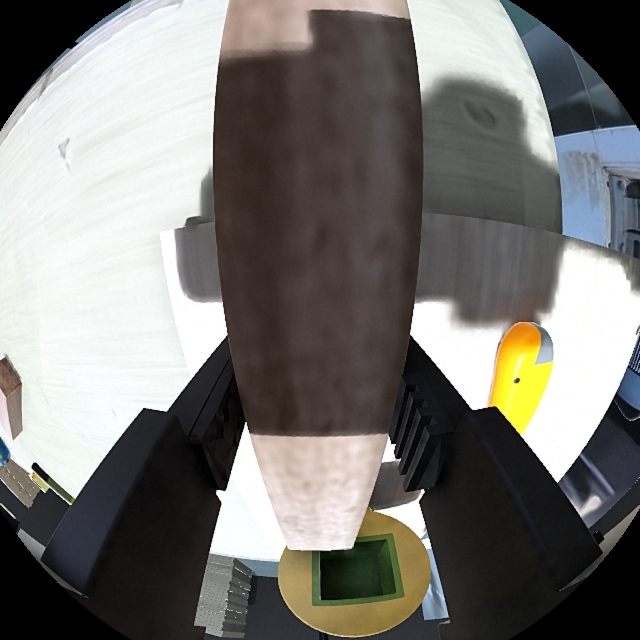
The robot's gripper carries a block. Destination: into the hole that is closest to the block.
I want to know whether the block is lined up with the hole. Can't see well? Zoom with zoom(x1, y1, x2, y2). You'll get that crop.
zoom(190, 360, 470, 640)
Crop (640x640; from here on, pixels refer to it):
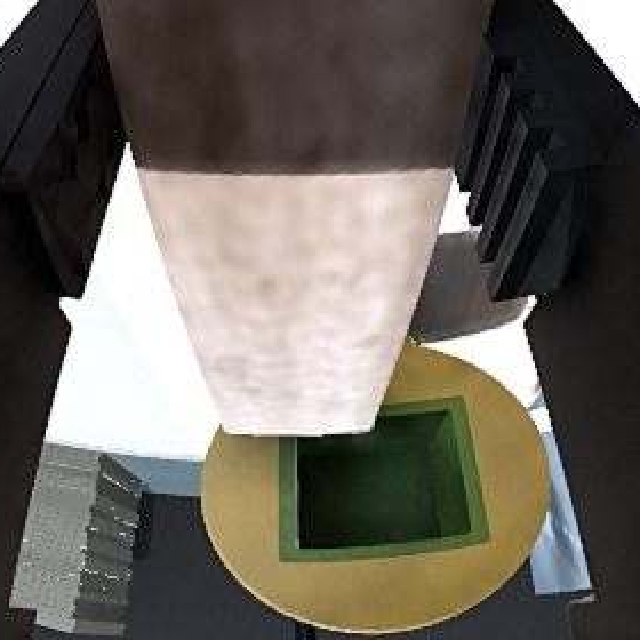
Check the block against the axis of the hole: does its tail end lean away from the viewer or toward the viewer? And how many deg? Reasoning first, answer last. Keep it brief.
If it were straight, the block would be seen about 22° from end-on
It's seen about 20° from end-on
Its tail end leans 22 - 20 = 2° toward the viewer, so its leading end points away from the viewer
Final answer: Toward, 2 deg
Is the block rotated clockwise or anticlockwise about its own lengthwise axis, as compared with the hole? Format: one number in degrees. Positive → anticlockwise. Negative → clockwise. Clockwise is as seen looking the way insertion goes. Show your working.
Across its leading end, its midline runs from (227, 380) to (366, 378)
Matched to the hole, that would run from (227, 380) to (366, 378)
So it's rolled about 0°
Final answer: 0
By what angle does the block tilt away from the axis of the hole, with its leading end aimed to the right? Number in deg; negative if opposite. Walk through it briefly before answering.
Leading end at (297, 381)
50 mm back along its center line: (296, 279)
If it were straight, that would be at (292, 271)
The difference has a component of 5.6 px to the right
At about 6.19 px/mm, that's 5.6 / 6.19 = 0.9 mm
Its tail end leans asin(0.9 / 50) = 1° that way, so its leading end points to the left
Final answer: -1
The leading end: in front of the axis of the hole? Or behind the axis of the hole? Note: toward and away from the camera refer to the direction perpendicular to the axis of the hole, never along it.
Behind
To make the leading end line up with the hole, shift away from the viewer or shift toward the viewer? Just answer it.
Toward
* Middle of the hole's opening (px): (379, 479)
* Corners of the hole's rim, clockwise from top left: (294, 421), (450, 408), (472, 532), (296, 549)
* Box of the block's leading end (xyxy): [224, 328, 371, 434]
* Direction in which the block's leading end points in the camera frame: [0.00, 0.92, 0.40]
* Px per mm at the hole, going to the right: 4.6
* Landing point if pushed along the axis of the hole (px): (297, 395)
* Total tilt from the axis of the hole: 2 deg
